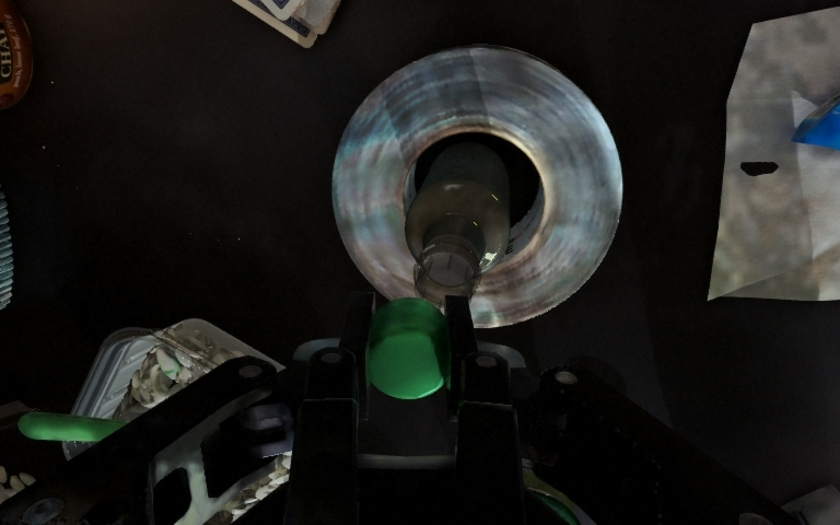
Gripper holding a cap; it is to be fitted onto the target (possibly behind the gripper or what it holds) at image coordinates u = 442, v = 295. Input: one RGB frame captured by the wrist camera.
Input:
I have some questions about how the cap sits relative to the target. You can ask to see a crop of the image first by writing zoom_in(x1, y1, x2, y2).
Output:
zoom_in(340, 220, 520, 400)
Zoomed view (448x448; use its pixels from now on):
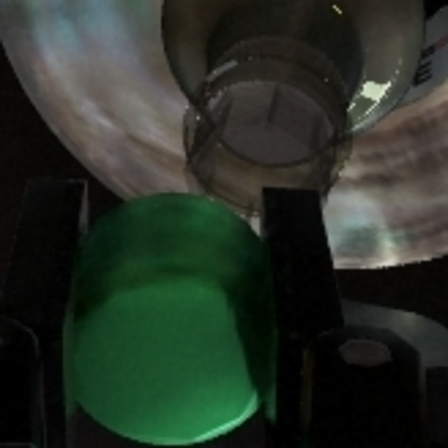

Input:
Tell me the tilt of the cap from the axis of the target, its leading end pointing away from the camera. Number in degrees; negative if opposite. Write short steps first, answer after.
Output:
Leading end at (171, 277)
10 mm back along its center line: (171, 321)
If it were straight, that would be at (158, 318)
The difference has a component of 0.1 px away from the camera
At about 7.03 px/mm, that's 0.1 / 7.03 = 0.0 mm
Its rear end leans asin(0.0 / 10) = 0° that way
Final answer: 0

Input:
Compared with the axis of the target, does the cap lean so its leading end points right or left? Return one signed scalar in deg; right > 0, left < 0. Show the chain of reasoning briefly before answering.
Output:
Leading end at (171, 277)
10 mm back along its center line: (171, 321)
If it were straight, that would be at (158, 318)
The difference has a component of 12.5 px right
At about 8.3 px/mm, that's 12.5 / 8.3 = 1.5 mm
Its rear end leans asin(1.5 / 10) = 9° that way, so its leading end points left
Final answer: -9

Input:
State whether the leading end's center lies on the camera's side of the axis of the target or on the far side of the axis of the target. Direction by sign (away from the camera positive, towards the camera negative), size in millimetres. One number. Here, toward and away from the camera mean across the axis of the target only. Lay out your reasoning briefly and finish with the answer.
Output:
Leading end at (171, 277), target at (255, 187)
Gap along the axis ≈ 21.6 mm
Pushed straight on, it lands at (195, 202)
Its miss has a component of 29.8 px away from the camera
Scale that way ≈ 6.32 px/mm
Offset = 29.8 / 6.32 = 4.7 mm
Final answer: 4.7

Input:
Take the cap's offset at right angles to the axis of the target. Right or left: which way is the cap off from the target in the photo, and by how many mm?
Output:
Left, 7.5 mm

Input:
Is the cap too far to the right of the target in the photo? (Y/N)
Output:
N

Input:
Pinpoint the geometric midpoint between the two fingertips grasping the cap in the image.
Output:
(173, 251)
